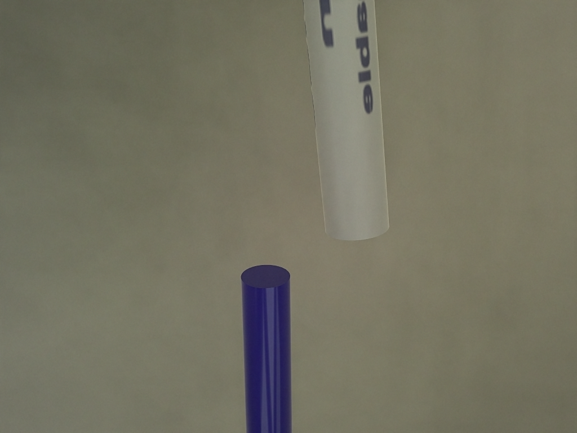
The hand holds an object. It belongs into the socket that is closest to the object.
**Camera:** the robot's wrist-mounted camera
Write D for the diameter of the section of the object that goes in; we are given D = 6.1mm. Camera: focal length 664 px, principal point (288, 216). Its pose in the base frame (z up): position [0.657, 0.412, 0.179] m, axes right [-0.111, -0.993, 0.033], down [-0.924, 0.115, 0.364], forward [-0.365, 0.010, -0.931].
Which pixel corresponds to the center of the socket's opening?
(357, 228)
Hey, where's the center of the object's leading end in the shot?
(265, 276)
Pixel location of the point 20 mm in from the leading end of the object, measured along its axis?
(268, 409)
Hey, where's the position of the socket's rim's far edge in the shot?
(354, 219)
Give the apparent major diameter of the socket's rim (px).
53 px
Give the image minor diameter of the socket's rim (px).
19 px
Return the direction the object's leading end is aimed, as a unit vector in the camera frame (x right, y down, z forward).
[-0.01, -0.92, -0.39]
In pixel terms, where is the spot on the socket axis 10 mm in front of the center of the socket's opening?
(362, 297)
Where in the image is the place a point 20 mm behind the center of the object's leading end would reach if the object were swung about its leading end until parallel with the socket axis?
(284, 414)
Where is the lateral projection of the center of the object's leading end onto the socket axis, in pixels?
(358, 245)
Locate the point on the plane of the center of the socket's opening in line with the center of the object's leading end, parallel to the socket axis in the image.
(263, 258)
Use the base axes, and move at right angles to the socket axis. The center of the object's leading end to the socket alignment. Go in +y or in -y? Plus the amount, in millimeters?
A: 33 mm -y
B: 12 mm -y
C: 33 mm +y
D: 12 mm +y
B
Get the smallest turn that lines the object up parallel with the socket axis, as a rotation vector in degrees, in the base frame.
[0, 4, 6]
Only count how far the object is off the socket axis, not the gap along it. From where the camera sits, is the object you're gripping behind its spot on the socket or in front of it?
In front
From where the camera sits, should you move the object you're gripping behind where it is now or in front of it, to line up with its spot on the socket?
Behind
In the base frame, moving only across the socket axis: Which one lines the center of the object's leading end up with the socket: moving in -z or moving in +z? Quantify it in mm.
-z, 6 mm
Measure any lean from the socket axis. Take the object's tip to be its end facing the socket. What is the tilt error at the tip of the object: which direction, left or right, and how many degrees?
Right, 6°
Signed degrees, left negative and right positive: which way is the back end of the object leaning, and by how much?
-6°
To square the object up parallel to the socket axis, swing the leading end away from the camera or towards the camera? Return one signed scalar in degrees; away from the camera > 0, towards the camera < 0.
4
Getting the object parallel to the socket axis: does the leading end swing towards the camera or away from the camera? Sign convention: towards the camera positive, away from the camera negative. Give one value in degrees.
-4
